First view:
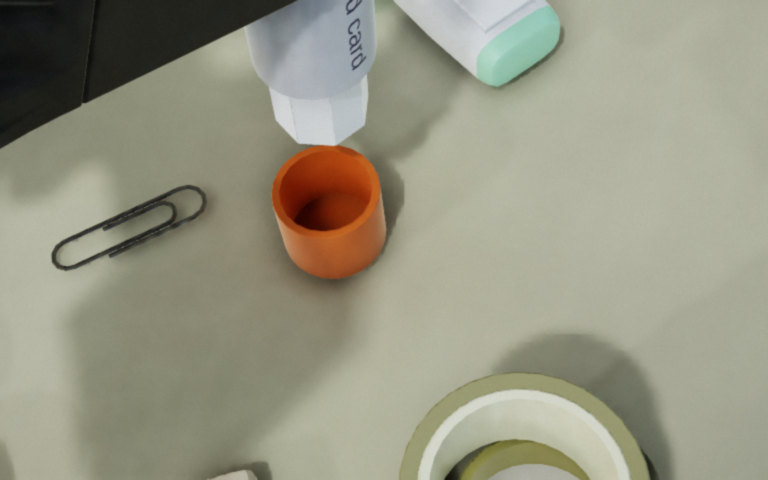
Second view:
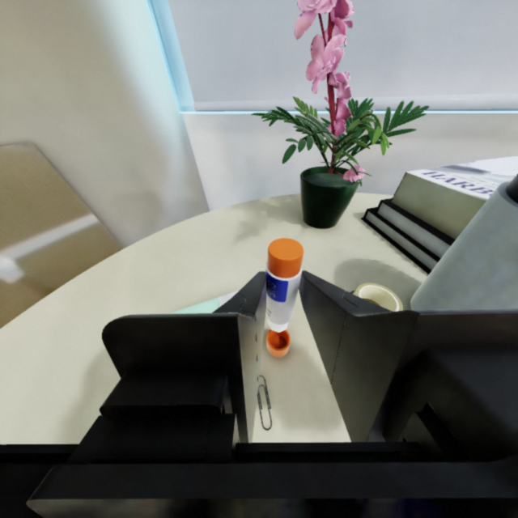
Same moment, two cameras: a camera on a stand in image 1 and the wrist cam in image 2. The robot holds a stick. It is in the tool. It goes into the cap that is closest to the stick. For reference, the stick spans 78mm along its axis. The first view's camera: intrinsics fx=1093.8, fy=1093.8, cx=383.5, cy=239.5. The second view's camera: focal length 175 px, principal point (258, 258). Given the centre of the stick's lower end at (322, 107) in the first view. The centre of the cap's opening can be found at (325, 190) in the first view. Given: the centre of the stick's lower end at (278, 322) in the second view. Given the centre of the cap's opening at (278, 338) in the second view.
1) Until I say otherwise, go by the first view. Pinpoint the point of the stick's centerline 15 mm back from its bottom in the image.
(314, 54)
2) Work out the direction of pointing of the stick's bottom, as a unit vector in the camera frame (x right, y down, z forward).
[0.03, 0.47, 0.88]
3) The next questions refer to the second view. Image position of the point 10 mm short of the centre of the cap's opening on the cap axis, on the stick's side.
(278, 333)
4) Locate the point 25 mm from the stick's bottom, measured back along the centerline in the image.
(279, 305)
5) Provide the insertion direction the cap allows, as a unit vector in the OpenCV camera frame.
[0.04, 0.71, 0.70]
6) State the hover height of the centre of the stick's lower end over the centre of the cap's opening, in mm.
25.4
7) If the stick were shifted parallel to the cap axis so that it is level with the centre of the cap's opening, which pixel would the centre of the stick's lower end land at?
(277, 335)
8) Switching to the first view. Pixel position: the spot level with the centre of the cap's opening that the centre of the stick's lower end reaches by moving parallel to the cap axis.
(337, 181)
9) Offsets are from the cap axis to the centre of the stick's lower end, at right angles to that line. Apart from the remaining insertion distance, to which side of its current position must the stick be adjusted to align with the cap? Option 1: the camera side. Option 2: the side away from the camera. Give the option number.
1
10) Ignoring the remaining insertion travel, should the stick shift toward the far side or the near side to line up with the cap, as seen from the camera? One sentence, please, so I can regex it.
It should shift toward the near side.
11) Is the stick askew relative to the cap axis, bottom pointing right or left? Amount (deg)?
2° left
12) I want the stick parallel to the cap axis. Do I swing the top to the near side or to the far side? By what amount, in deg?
1° to the far side
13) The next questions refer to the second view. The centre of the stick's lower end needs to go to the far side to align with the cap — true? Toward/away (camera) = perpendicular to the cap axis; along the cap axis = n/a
no
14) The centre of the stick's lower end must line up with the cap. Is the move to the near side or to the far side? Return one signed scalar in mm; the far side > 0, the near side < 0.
-2.5
